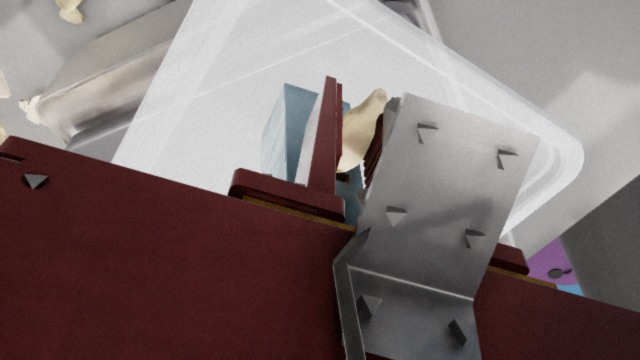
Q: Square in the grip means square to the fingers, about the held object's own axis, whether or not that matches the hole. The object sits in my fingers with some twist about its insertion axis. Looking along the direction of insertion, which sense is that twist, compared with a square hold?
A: Counterclockwise

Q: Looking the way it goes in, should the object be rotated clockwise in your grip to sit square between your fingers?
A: Yes

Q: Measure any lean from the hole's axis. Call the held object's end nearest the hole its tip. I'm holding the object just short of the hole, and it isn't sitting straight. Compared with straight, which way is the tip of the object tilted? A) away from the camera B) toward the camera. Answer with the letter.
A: B

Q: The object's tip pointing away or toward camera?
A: toward

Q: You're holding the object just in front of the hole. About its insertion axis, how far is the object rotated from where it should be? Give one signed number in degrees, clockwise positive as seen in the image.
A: -5.2°

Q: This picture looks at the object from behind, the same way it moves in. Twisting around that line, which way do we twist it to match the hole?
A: Clockwise.

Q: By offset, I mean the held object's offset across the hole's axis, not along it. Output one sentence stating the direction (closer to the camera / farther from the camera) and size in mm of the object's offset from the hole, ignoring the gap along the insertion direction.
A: The object is 2 mm farther from the camera.

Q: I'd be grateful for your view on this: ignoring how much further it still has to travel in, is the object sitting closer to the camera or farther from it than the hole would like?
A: farther

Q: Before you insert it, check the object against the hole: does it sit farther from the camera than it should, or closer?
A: Farther

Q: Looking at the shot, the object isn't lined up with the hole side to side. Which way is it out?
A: Right

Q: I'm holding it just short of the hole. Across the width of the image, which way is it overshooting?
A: To the right.

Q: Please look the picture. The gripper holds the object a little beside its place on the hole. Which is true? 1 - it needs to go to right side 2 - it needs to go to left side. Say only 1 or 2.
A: 2
